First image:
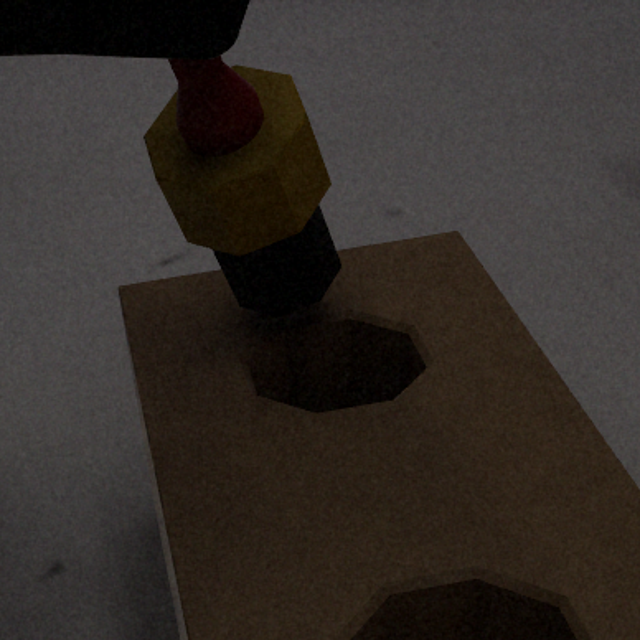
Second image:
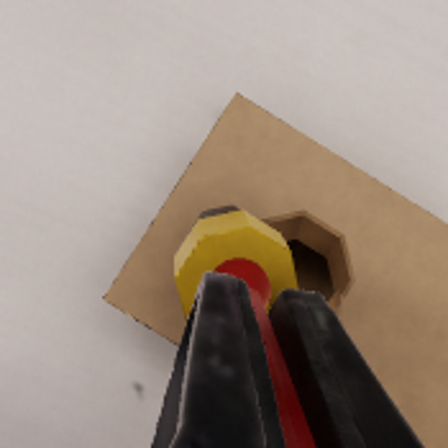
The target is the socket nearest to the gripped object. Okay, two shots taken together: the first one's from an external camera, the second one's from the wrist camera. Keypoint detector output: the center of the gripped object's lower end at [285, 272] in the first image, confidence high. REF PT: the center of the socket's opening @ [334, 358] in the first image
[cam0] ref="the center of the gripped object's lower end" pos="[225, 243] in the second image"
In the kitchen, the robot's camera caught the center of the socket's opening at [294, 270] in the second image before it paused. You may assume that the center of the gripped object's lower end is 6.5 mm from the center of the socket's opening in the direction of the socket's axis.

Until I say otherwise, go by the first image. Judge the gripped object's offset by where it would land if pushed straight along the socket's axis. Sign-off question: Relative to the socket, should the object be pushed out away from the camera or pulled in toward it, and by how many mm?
In toward the camera, 14.9 mm

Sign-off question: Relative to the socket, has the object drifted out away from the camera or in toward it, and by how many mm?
Out away from the camera, 14.9 mm

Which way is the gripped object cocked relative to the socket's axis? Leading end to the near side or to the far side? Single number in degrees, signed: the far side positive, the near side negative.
21

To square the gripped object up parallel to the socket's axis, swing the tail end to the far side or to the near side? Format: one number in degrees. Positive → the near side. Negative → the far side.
-21

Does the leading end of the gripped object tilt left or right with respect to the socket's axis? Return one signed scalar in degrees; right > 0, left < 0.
12

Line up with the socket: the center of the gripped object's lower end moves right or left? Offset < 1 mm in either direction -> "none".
Right

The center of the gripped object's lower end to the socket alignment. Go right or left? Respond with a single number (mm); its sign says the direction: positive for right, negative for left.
6.1
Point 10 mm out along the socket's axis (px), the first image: [330, 295]
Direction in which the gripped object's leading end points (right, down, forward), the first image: [0.29, 0.51, 0.81]
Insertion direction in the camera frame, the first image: [0.09, 0.81, 0.58]
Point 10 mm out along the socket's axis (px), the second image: [296, 265]
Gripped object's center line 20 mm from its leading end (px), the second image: [233, 270]
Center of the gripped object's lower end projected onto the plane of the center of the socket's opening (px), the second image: [227, 247]
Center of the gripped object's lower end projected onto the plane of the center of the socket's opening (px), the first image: [289, 310]
